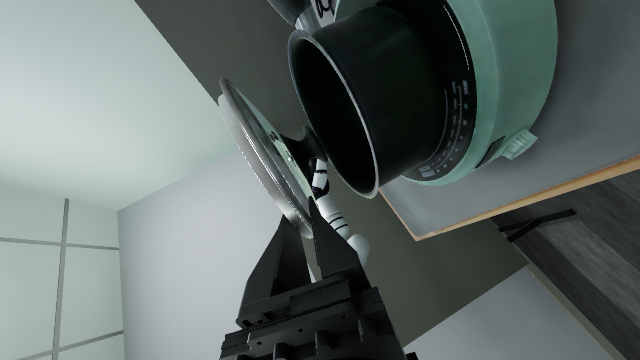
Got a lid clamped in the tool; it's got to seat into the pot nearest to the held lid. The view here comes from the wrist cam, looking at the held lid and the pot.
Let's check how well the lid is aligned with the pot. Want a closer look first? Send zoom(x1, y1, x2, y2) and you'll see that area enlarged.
zoom(180, 0, 490, 310)
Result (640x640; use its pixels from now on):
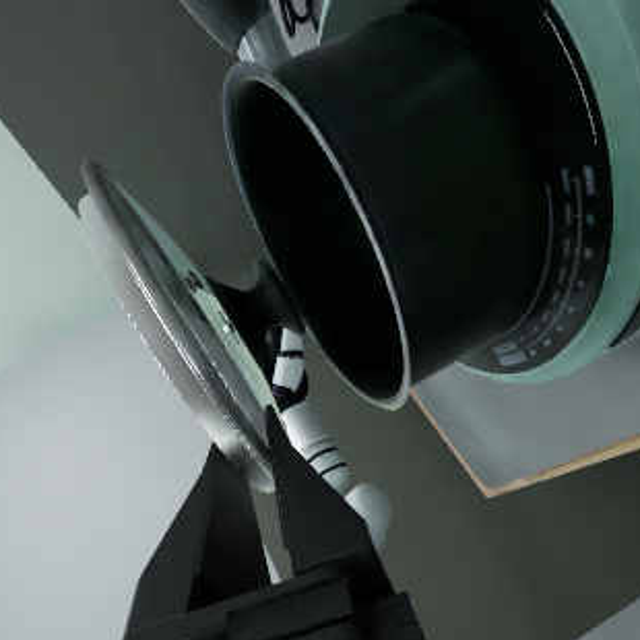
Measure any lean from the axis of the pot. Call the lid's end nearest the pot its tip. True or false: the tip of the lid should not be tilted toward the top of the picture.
True
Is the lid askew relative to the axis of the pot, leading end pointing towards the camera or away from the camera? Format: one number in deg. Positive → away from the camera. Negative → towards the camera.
-1.5
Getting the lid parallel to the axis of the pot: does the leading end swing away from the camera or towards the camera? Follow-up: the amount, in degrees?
Away, 1.5°
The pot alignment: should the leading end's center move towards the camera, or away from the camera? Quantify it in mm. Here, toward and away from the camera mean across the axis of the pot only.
Can't tell exactly from this view: probably between 10.0 mm towards and 9.0 mm away. A closer look or another angle would help.
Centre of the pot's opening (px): (308, 262)
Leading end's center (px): (287, 294)
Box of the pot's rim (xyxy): [232, 81, 402, 398]
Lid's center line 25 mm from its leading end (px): (248, 317)
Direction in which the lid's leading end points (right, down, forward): [0.85, -0.52, 0.06]
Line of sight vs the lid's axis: 81.4°
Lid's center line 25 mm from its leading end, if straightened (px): (247, 315)
